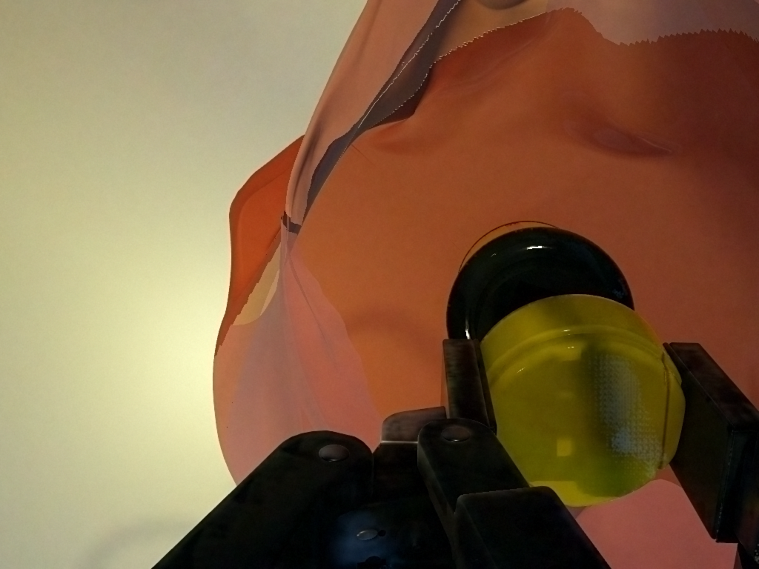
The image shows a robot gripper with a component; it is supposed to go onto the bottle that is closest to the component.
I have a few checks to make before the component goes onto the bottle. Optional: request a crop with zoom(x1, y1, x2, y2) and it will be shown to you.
zoom(420, 210, 730, 520)
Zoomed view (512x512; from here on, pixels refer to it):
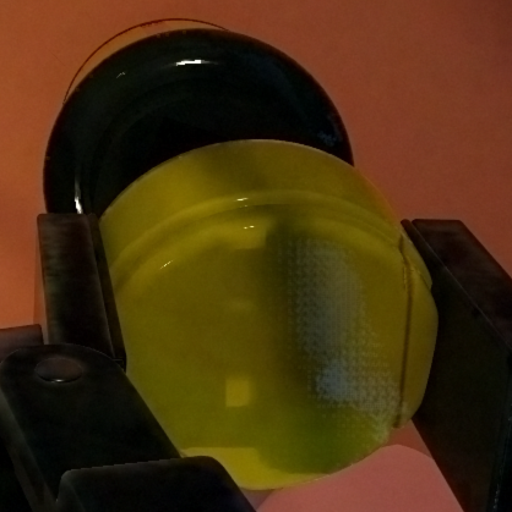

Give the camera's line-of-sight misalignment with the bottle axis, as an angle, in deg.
10

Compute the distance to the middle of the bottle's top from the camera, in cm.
19.6 cm

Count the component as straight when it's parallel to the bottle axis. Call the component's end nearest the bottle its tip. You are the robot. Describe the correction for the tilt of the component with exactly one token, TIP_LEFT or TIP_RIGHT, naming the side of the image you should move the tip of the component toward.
TIP_RIGHT

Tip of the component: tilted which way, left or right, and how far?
6° to the left

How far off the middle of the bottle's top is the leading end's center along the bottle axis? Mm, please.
Unclear when looking along the axis: about 22 to 43 mm. A look from the side would settle it.

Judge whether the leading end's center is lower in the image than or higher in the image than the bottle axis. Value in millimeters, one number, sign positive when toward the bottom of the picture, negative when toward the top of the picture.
4.4

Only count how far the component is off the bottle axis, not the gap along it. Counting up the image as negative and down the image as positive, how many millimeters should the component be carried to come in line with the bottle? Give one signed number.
-4.4 mm

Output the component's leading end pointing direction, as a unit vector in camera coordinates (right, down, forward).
[0.02, -0.48, 0.88]

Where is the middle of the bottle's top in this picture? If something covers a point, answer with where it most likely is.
x=209, y=209

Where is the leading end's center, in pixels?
x=240, y=278

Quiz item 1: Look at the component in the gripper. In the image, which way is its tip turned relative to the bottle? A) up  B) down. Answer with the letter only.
A

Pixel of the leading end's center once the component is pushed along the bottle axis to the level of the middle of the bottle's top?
x=223, y=240

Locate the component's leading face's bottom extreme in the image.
x=225, y=403
